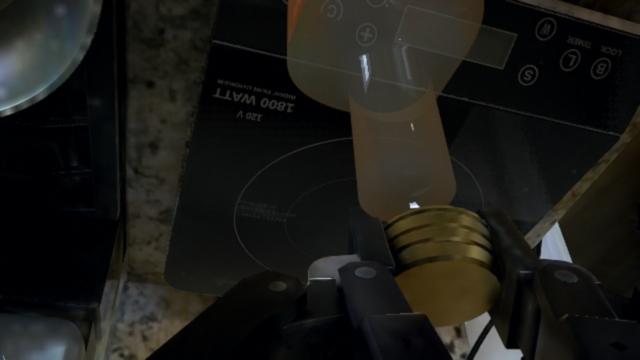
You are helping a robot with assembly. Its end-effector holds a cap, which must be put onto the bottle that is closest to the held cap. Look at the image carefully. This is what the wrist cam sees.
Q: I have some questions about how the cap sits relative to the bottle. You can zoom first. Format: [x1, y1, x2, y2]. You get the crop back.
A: [310, 80, 540, 310]
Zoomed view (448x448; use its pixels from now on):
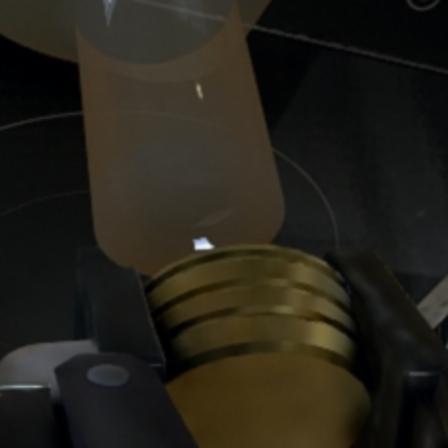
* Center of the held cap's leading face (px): [237, 318]
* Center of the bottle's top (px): [188, 221]
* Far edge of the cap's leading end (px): [247, 383]
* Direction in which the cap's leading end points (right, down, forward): [0.00, -0.71, 0.70]
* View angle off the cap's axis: 52°
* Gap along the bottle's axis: 5.3 mm
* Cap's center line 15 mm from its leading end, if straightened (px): [254, 415]
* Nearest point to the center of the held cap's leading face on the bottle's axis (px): [193, 253]
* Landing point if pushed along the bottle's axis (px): [231, 287]

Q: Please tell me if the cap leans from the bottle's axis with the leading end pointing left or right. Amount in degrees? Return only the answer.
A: Right, 1°

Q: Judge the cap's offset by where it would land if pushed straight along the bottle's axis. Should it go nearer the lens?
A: Yes

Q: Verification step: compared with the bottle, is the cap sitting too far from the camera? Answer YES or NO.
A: YES

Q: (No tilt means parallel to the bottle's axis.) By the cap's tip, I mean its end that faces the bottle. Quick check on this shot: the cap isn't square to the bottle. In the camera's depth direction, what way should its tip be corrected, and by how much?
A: Toward the camera, 4°

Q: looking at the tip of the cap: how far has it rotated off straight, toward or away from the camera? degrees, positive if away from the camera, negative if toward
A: +4°
